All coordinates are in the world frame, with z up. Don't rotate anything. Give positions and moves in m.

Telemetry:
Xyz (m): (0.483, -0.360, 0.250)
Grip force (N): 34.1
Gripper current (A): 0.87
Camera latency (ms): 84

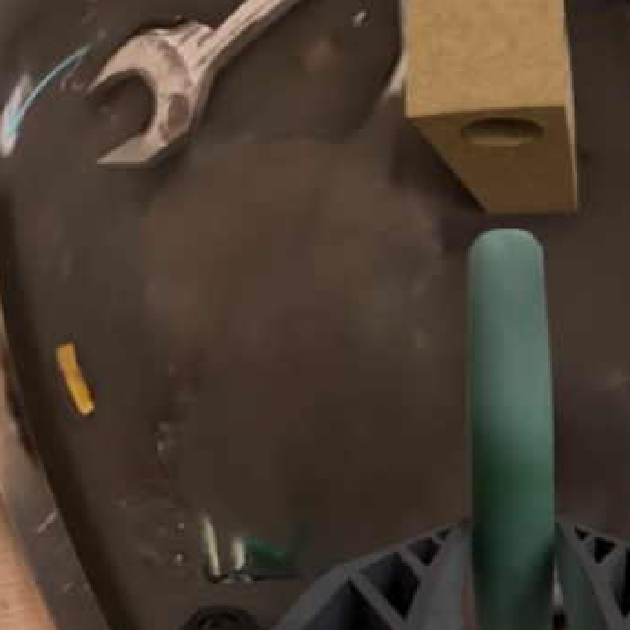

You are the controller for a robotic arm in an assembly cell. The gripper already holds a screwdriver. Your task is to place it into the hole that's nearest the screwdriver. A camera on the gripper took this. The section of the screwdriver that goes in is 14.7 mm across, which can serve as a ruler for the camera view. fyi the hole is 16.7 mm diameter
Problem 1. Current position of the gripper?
(0.483, -0.360, 0.250)
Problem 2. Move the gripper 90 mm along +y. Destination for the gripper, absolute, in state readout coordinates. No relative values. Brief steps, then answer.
Now at (0.483, -0.360, 0.250)
Move by (0.000, 0.090, 0.000)
x: 0.483 + 0.000 = 0.483
y: -0.360 + 0.090 = -0.270
z: 0.250 + 0.000 = 0.250
Answer: (0.483, -0.270, 0.250)
